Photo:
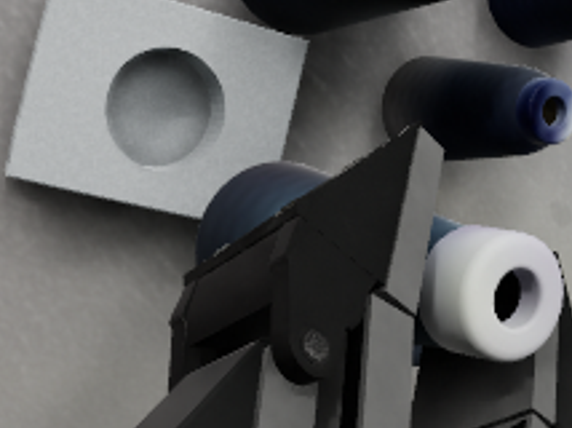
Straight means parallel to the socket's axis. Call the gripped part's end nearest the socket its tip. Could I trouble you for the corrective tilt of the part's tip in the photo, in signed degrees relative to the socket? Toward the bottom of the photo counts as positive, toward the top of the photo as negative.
-4°

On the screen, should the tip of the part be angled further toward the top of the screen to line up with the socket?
Yes

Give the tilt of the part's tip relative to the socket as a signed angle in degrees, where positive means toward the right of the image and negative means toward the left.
-3°

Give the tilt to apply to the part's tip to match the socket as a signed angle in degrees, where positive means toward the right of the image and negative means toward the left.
+3°

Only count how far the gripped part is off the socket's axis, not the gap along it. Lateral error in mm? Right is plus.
4 mm

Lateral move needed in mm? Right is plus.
-4 mm

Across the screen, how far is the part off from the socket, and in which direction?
4 mm to the right

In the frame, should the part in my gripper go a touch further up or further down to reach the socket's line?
up
